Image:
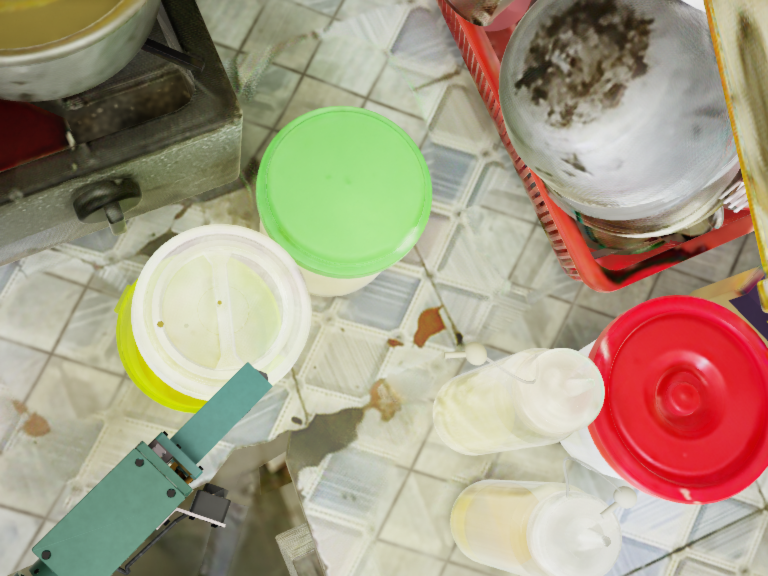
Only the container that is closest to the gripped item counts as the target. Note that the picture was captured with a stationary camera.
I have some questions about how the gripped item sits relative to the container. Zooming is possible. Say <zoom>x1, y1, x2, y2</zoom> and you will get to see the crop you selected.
<zoom>30, 140, 410, 520</zoom>
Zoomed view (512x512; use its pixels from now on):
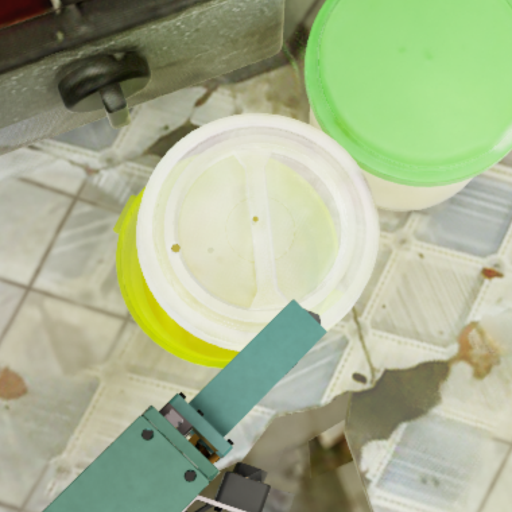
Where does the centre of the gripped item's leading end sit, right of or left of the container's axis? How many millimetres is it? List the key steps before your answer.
Lower end at [258, 234], container at [229, 256]
Gap along the axis ≈ 26.5 mm
Pushed straight on, it lands at [258, 242]
Its miss has a component of 29.1 px right
Scale that way ≈ 1.82 px/mm
Offset = 29.1 / 1.82 = 16.0 mm
Answer: 16.0 mm right
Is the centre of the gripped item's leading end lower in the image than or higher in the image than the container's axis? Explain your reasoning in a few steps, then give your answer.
Lower end at [258, 234], container at [229, 256]
Gap along the axis ≈ 26.5 mm
Pushed straight on, it lands at [258, 242]
Its miss has a component of 15.0 px up in the image
Scale that way ≈ 1.77 px/mm
Offset = 15.0 / 1.77 = 8.5 mm
Answer: Higher
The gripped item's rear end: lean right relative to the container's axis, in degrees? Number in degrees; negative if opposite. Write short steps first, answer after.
Lower end at [258, 234]
20 mm back along its center line: [261, 226]
If it were straight, that would be at [258, 228]
The difference has a component of 3.2 px right
At about 1.93 px/mm, that's 3.2 / 1.93 = 1.7 mm
Its rear end leans asin(1.7 / 20) = 5° that way, so its lower end points left
Answer: +5
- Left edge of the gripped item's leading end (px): [136, 229]
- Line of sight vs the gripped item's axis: 13°
